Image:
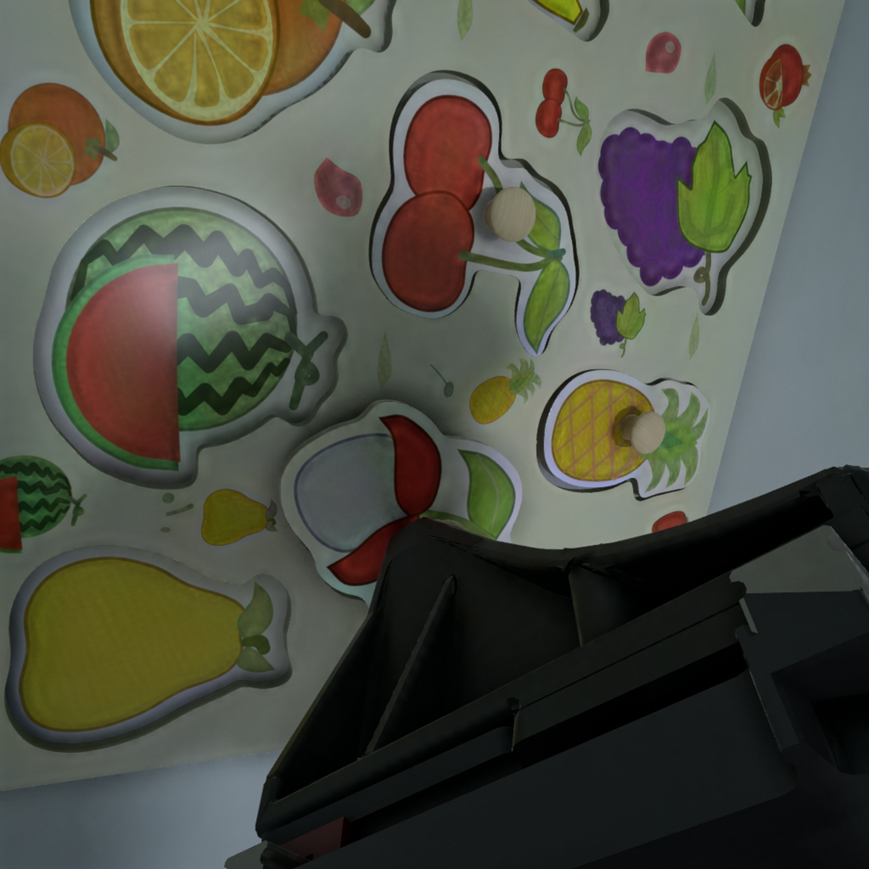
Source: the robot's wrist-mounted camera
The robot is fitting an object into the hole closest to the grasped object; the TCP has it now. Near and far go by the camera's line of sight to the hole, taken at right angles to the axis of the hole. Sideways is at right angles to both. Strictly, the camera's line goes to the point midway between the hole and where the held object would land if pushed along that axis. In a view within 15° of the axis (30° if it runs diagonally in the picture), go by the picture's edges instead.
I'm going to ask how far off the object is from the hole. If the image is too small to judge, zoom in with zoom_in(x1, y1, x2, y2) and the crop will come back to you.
zoom_in(200, 330, 660, 790)
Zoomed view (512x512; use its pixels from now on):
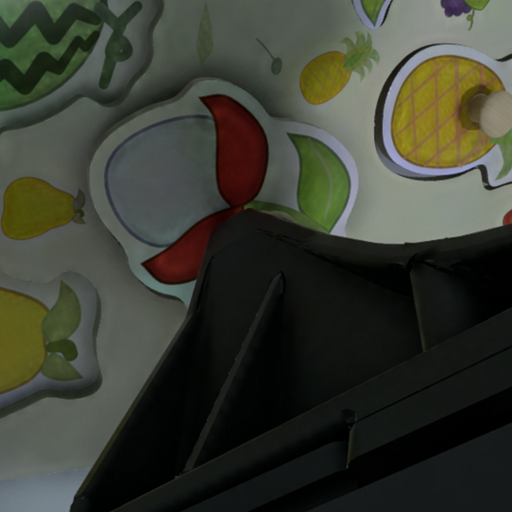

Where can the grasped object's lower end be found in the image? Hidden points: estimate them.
x=242, y=209

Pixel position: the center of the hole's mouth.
x=242, y=215

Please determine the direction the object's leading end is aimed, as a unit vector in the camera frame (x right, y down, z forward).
[-0.35, -0.23, 0.91]

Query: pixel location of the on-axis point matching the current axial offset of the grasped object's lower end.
x=254, y=224

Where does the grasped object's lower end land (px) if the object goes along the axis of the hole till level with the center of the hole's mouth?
x=230, y=200

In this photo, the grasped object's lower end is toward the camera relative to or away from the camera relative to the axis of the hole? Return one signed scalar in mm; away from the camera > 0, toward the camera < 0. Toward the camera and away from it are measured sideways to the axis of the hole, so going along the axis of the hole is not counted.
-5.4

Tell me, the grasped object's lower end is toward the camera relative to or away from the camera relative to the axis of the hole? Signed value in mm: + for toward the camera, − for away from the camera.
+5.4

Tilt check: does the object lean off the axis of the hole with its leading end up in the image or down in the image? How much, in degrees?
4° up

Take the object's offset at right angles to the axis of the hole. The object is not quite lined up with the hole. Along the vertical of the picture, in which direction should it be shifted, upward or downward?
Downward

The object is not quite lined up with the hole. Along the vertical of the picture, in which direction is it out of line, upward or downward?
Upward

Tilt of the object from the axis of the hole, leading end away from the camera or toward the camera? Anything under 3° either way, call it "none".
away

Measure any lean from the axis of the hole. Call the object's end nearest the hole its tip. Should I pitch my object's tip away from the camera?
No.
